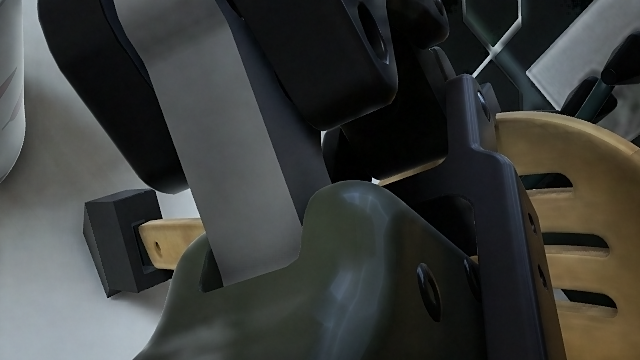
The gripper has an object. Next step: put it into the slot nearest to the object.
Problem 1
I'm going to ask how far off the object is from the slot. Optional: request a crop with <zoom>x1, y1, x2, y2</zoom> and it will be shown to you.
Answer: <zoom>110, 210, 240, 340</zoom>
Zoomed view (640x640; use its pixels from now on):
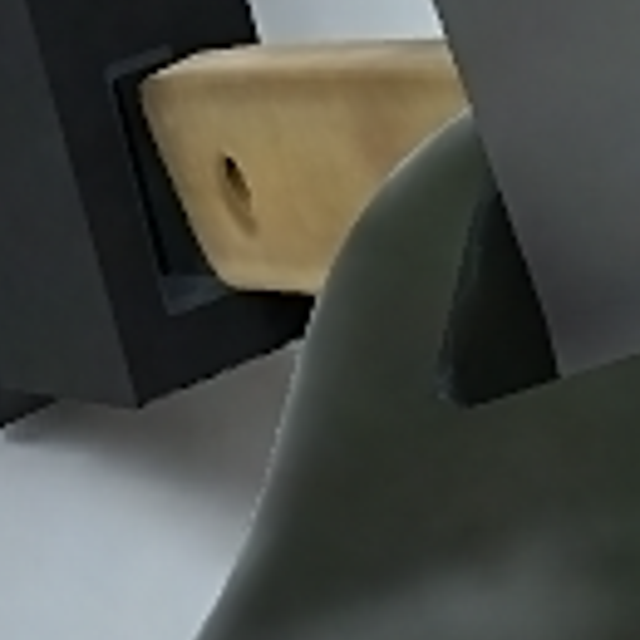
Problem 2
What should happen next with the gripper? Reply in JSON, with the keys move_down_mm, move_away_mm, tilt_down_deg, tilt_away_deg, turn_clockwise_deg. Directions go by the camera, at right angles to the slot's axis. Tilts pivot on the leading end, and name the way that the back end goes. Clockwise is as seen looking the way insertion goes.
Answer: {"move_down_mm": 1.1, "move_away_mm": -0.3, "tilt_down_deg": 1, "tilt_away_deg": 11, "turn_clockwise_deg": 7}
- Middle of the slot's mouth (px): x=168, y=180
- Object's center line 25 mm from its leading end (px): x=275, y=173
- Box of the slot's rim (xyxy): [107, 58, 228, 303]
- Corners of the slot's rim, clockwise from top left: x=107, y=80, x=168, y=58, x=228, y=278, x=168, y=303
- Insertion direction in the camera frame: [-0.68, 0.04, 0.73]
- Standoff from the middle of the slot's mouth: 6.0 mm
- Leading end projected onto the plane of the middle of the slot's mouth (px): x=171, y=171
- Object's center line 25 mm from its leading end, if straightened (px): x=318, y=179
